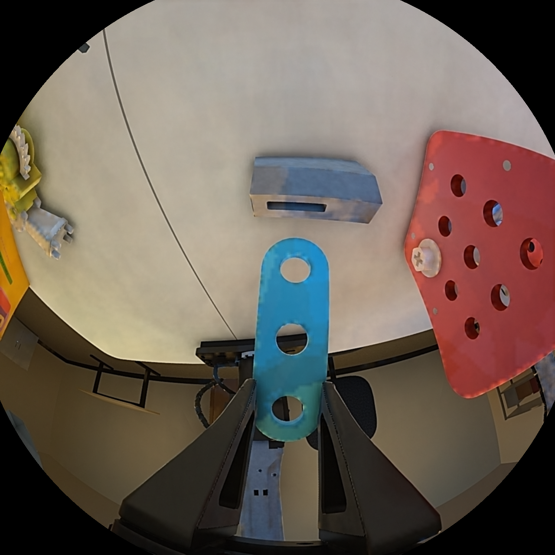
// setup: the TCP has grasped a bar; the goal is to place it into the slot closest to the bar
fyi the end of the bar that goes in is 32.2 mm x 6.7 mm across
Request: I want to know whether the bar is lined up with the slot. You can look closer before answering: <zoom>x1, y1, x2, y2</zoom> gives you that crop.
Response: <zoom>150, 170, 450, 470</zoom>
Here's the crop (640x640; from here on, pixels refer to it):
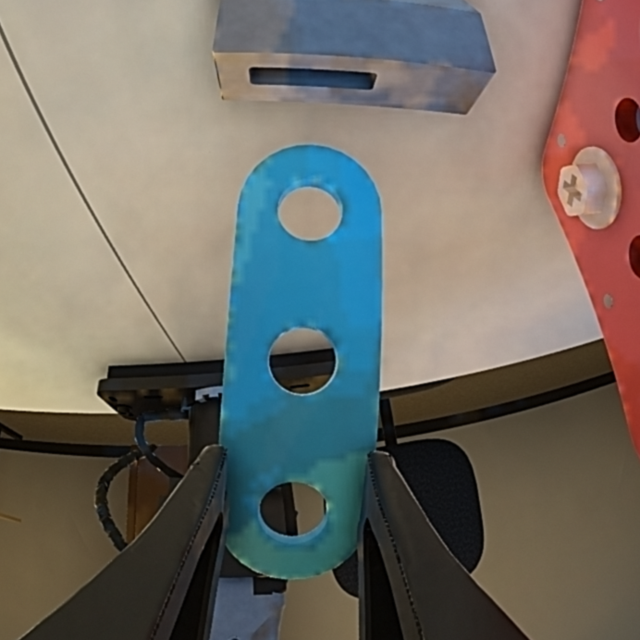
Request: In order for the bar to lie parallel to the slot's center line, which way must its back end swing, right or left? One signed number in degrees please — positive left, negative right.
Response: -0.9
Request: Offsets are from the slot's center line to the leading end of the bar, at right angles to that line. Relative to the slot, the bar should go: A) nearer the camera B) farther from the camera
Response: A
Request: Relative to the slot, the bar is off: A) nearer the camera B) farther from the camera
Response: B
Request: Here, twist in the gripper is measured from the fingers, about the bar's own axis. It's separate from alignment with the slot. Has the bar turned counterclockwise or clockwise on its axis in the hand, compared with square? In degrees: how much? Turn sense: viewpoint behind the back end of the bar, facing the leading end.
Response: Clockwise, 1.1°
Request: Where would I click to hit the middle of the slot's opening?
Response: (312, 77)
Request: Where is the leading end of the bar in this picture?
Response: (311, 149)
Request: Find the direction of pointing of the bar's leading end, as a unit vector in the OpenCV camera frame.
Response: [0.06, -0.95, 0.30]
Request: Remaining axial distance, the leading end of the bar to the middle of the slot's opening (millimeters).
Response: 18.8 mm
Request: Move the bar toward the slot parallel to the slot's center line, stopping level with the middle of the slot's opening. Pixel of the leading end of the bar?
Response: (312, 88)
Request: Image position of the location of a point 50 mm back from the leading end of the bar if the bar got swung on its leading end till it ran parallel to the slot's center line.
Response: (306, 351)
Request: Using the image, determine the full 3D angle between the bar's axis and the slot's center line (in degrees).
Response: 1.1°
